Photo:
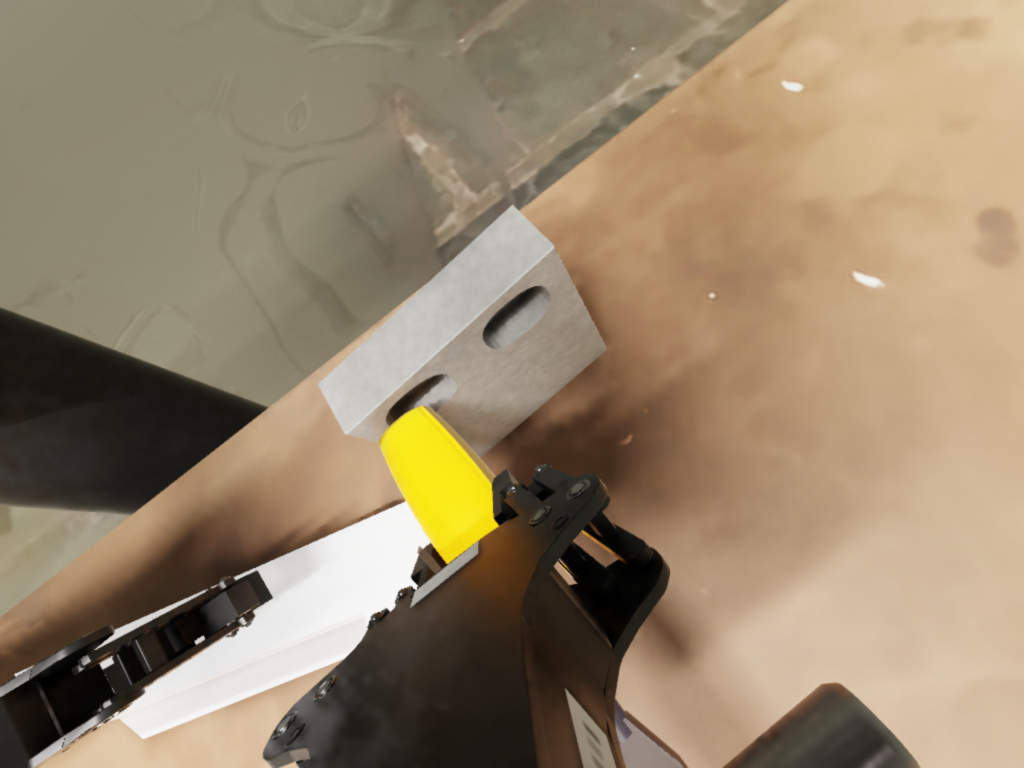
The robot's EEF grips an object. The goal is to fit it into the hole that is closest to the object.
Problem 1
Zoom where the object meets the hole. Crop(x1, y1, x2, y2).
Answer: crop(290, 330, 560, 600)
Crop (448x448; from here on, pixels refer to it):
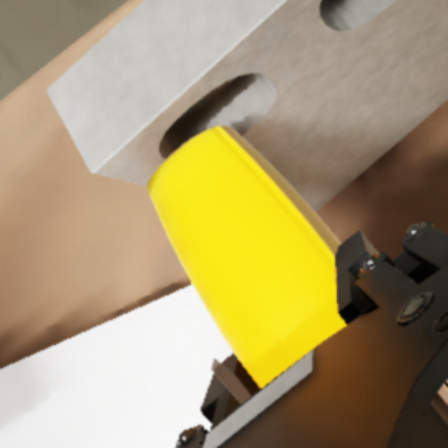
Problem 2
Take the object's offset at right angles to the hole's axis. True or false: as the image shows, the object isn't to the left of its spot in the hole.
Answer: False
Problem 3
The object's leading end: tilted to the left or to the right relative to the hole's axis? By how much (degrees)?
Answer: 3 degrees left
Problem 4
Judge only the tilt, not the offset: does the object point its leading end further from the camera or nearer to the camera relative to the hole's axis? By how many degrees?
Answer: 4 degrees nearer
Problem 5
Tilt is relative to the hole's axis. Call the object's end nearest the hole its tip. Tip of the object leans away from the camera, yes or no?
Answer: No
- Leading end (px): (186, 152)
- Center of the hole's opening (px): (220, 120)
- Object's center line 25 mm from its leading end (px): (243, 232)
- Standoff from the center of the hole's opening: 0.003 m
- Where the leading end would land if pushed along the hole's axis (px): (181, 144)
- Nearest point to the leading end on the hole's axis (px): (225, 128)
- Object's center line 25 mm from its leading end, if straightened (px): (236, 234)
